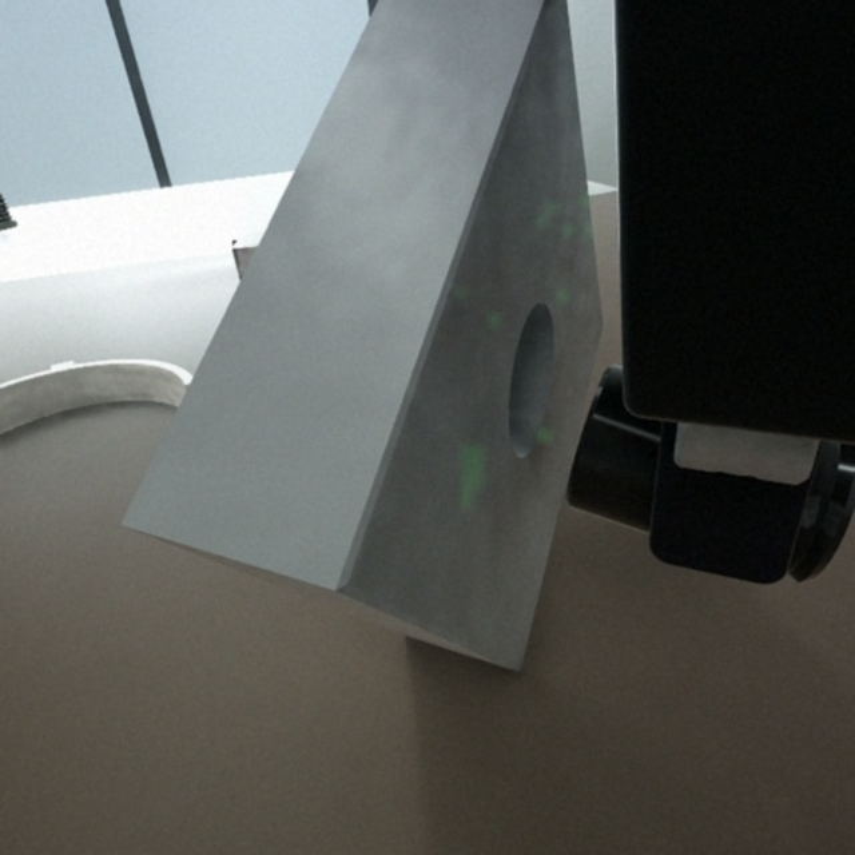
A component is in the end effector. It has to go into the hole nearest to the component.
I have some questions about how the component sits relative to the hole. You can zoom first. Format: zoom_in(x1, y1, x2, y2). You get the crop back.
zoom_in(375, 180, 855, 660)
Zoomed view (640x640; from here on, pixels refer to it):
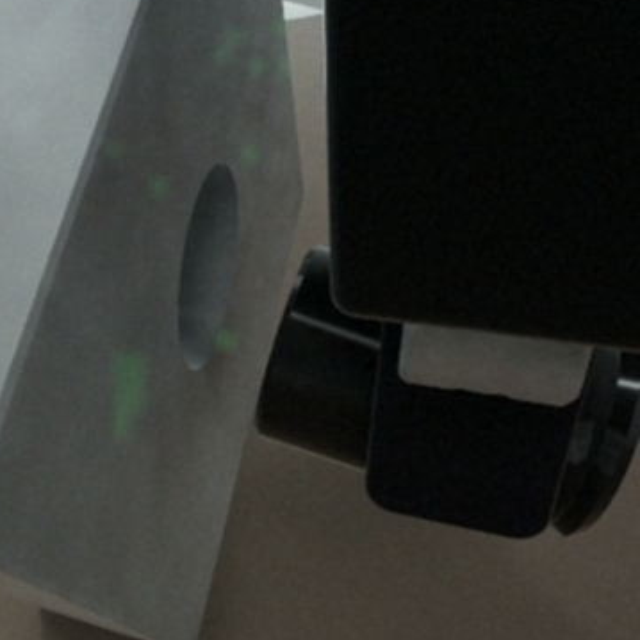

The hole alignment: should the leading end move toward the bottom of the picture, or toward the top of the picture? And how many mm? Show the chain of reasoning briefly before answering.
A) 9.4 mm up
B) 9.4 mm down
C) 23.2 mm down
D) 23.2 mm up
Leading end at (282, 340), hole at (211, 267)
Gap along the axis ≈ 11.2 mm
Pushed straight in, it lands at (211, 329)
Its miss has a component of 60.7 px toward the bottom of the picture
Scale that way ≈ 6.48 px/mm
Offset = 60.7 / 6.48 = 9.4 mm
Answer: A

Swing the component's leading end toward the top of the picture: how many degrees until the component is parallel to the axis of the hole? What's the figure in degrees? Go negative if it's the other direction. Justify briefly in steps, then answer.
Leading end at (282, 340)
30 mm back along its center line: (493, 401)
If it were straight, that would be at (502, 374)
The difference has a component of 29.9 px toward the bottom of the picture
At about 7.17 px/mm, that's 29.9 / 7.17 = 4.2 mm
Its back end leans asin(4.2 / 30) = 8° that way, so its leading end points toward the top of the picture
Answer: -8

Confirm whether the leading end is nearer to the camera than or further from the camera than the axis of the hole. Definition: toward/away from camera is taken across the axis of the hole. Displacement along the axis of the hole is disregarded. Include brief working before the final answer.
Leading end at (282, 340), hole at (211, 267)
Gap along the axis ≈ 11.2 mm
Pushed straight in, it lands at (211, 329)
Its miss has a component of 9.4 px further from the camera
Scale that way ≈ 1.61 px/mm
Offset = 9.4 / 1.61 = 5.8 mm
Answer: Further

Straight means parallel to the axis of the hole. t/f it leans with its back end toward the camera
false

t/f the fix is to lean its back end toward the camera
true
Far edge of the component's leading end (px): (291, 337)
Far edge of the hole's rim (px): (233, 274)
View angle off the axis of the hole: 75°
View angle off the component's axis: 86°
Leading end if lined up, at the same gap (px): (286, 277)
